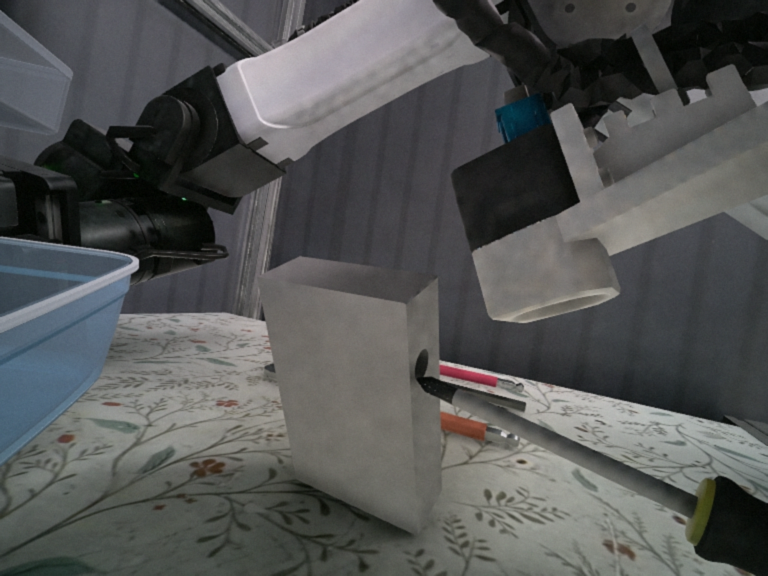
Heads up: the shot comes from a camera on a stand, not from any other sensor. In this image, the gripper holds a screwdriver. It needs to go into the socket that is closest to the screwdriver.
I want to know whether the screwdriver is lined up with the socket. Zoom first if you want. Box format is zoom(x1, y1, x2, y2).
zoom(400, 340, 510, 450)
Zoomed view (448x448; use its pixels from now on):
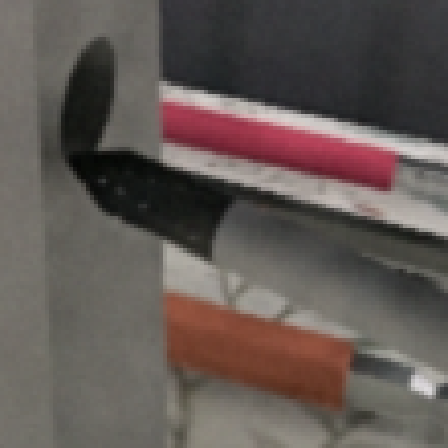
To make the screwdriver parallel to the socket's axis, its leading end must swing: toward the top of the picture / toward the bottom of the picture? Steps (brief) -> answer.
Leading end at (70, 158)
20 mm back along its center line: (291, 261)
If it were straight, that would be at (309, 223)
The difference has a component of 40.6 px toward the bottom of the picture
At about 13.58 px/mm, that's 40.6 / 13.58 = 3.0 mm
Its back end leans asin(3.0 / 20) = 9° that way, so its leading end points toward the top of the picture
Answer: down
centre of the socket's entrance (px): (88, 101)
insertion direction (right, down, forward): [-0.86, -0.14, 0.48]
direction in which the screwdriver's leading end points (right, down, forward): [-0.78, -0.26, 0.57]
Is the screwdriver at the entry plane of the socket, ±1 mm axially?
yes
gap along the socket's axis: 0.1 mm
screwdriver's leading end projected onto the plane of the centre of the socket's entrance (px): (69, 158)
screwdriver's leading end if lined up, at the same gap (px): (90, 102)
